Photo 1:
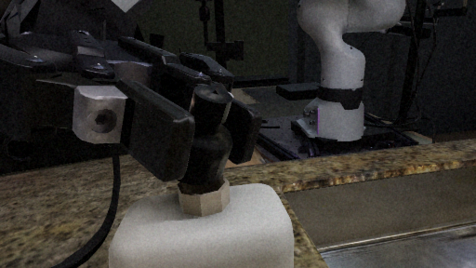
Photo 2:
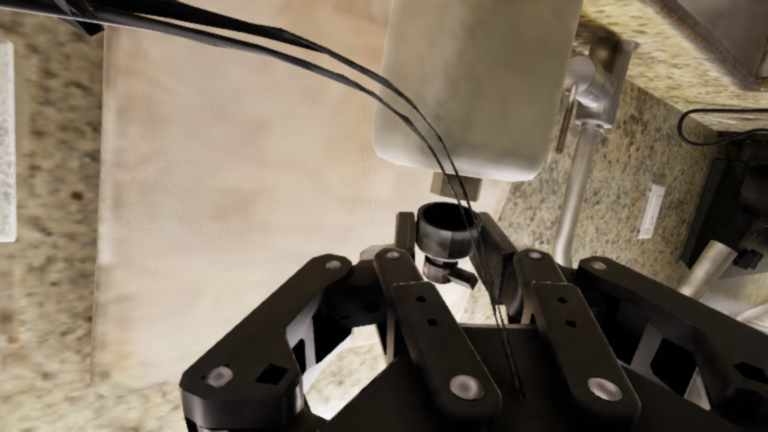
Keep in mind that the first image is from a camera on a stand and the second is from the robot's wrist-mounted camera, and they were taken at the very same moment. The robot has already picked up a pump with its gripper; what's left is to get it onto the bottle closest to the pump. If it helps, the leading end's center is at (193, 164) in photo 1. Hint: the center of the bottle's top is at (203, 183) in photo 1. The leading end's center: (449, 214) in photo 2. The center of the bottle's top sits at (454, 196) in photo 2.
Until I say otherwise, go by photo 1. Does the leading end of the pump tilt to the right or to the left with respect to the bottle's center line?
Left

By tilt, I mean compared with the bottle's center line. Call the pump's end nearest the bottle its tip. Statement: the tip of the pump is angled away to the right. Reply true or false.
false

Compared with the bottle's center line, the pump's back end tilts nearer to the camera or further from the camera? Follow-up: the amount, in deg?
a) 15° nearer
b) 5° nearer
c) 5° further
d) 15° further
a

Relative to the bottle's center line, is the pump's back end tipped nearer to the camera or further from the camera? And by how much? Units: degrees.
Nearer, 15°

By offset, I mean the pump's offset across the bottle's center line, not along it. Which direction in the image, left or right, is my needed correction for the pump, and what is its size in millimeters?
Right, 2.9 mm

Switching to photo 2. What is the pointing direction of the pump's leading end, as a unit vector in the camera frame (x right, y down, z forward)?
[0.07, -0.85, -0.53]

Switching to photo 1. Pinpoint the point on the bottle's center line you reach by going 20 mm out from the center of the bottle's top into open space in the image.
(198, 133)

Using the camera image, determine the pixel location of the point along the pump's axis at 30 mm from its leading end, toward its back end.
(214, 94)

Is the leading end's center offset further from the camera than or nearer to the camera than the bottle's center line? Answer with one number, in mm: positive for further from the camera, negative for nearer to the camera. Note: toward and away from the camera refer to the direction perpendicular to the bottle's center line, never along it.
2.3

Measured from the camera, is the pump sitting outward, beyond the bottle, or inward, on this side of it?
Outward

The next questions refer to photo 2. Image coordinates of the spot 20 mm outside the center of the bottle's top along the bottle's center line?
(443, 244)

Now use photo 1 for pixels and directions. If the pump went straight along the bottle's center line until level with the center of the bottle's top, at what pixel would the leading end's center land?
(195, 181)

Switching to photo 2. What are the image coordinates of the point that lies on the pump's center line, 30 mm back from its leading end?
(438, 273)

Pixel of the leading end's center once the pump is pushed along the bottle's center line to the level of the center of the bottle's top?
(453, 197)

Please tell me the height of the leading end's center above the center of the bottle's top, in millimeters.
7.0 mm

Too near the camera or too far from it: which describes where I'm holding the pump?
Too near the camera.
